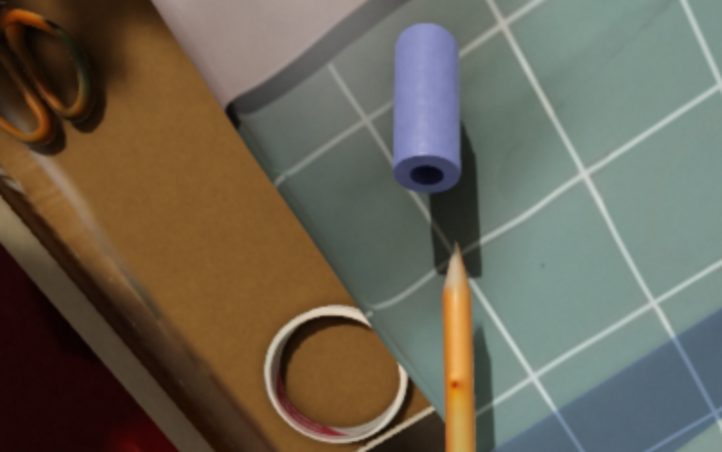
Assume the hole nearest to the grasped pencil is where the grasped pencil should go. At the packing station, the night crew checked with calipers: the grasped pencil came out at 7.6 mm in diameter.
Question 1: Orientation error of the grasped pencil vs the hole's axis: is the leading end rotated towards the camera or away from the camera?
Towards
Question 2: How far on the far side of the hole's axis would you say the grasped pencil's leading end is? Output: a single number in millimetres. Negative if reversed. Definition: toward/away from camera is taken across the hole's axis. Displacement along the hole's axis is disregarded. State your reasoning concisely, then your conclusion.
Leading end at [455, 240], hole at [426, 175]
Gap along the axis ≈ 15.8 mm
Pushed straight in, it lands at [454, 185]
Its miss has a component of 9.5 px away from the camera
Scale that way ≈ 2.1 px/mm
Offset = 9.5 / 2.1 = 4.5 mm
Answer: 4.5
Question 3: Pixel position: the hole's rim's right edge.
[444, 175]
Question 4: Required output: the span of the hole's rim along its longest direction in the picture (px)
34 px
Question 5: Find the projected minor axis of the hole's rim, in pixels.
19 px
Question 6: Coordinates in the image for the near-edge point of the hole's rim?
[426, 165]
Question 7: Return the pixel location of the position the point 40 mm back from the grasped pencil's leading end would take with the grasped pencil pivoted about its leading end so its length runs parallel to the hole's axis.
[457, 394]
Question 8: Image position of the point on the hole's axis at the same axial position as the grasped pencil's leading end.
[426, 233]
